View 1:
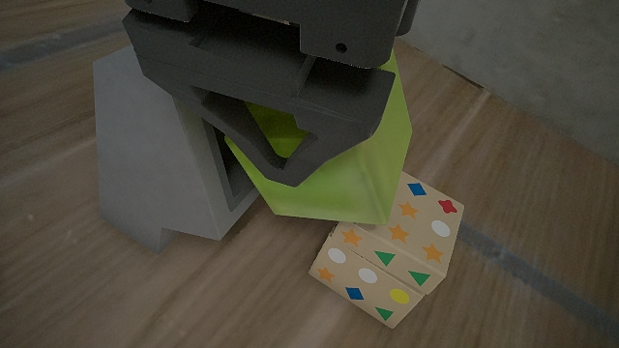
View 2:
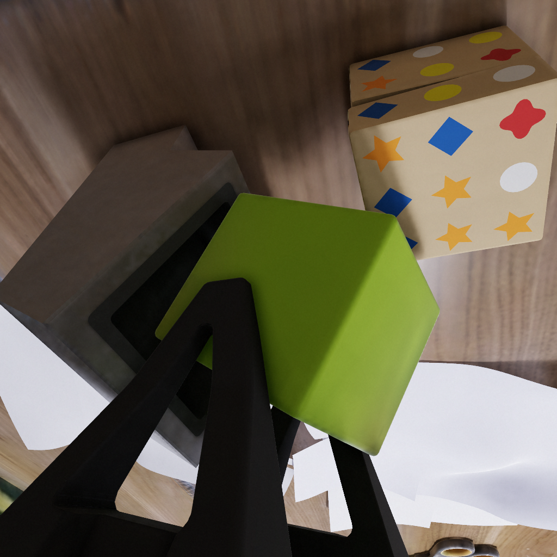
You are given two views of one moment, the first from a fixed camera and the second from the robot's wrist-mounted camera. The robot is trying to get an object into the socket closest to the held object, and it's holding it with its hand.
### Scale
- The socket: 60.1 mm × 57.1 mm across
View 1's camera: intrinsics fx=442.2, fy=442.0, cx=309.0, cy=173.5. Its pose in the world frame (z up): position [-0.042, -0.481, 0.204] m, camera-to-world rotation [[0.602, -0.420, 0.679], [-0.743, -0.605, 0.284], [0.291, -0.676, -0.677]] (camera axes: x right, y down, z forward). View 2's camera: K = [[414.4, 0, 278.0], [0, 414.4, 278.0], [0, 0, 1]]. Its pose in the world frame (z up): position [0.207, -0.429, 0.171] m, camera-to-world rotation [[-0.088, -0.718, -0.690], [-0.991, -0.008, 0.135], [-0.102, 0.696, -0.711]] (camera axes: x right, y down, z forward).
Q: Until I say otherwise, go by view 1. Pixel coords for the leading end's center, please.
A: (273, 134)
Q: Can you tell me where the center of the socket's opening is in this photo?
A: (254, 113)
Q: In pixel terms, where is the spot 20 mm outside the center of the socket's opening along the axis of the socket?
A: (292, 116)
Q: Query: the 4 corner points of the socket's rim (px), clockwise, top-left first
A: (199, 80), (273, 32), (292, 135), (233, 199)
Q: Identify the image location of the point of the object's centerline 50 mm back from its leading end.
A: (374, 134)
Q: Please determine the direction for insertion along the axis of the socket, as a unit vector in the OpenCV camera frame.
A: [-0.90, -0.13, 0.42]
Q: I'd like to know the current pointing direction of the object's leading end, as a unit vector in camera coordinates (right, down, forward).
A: [-0.89, -0.05, 0.46]
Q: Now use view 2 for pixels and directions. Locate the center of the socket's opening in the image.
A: (213, 314)
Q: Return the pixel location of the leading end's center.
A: (245, 298)
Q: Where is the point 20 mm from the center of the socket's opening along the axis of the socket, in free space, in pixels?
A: (254, 327)
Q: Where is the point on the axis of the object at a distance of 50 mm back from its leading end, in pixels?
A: (364, 343)
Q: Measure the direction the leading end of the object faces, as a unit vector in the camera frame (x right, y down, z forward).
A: [-0.74, -0.23, 0.63]
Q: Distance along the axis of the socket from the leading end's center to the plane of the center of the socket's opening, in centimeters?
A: 0.8 cm
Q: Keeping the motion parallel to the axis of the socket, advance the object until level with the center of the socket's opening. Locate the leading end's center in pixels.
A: (229, 293)
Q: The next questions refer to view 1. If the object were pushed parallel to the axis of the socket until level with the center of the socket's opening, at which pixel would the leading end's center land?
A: (259, 132)
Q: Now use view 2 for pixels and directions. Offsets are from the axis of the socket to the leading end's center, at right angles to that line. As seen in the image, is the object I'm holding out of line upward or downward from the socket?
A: upward
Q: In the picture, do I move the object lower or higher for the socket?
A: Move it lower in the picture.
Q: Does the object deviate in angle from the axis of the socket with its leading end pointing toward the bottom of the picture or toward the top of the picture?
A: Up
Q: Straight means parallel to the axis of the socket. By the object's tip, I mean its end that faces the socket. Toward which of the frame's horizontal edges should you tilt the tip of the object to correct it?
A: Toward the bottom edge
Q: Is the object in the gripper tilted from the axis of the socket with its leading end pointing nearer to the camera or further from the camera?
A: Further
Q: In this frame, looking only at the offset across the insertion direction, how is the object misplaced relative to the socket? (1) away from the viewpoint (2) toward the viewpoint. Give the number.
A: 1
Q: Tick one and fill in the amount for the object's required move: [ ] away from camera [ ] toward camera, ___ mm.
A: Toward camera, 5 mm
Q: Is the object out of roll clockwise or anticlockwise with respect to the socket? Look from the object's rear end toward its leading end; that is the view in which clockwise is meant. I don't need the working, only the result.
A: Anticlockwise
